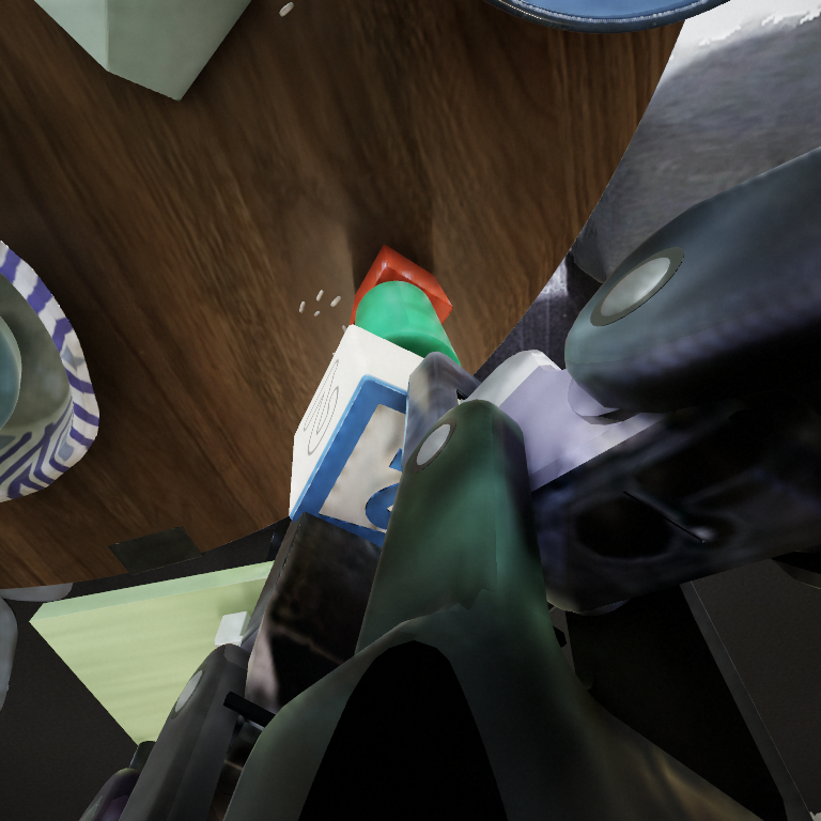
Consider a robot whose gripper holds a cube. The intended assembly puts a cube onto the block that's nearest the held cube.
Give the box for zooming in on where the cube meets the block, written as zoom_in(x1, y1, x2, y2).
zoom_in(230, 240, 560, 570)
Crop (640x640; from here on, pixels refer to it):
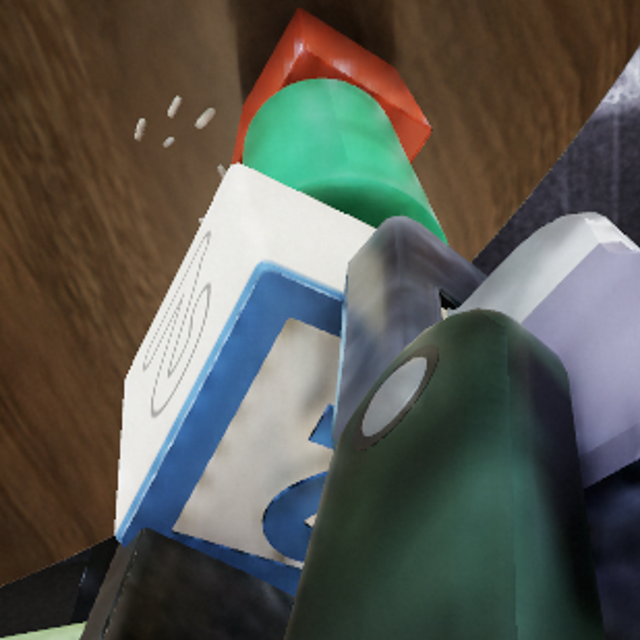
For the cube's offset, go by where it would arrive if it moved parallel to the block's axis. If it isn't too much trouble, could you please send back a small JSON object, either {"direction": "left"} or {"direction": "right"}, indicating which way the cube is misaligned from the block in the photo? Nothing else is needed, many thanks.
{"direction": "left"}
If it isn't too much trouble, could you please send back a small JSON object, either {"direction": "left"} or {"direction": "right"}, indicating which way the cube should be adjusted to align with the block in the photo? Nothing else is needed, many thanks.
{"direction": "right"}
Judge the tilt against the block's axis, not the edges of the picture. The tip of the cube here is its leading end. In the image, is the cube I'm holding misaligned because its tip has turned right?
No
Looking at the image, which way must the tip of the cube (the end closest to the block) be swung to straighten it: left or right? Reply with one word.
right
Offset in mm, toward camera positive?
-1.6 mm
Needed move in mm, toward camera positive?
1.6 mm
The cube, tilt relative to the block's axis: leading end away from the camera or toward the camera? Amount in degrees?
0°
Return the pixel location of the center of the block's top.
(343, 290)
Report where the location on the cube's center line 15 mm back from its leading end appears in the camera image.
(309, 382)
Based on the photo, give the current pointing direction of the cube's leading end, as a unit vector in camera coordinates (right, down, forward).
[-0.20, -0.44, 0.88]
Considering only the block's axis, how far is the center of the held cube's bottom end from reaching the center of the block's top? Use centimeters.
0.49 cm
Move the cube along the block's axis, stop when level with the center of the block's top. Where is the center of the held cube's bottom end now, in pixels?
(290, 305)
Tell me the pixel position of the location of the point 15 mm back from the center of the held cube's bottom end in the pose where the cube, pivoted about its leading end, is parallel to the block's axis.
(291, 385)
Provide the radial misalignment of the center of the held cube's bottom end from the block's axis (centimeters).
0.70
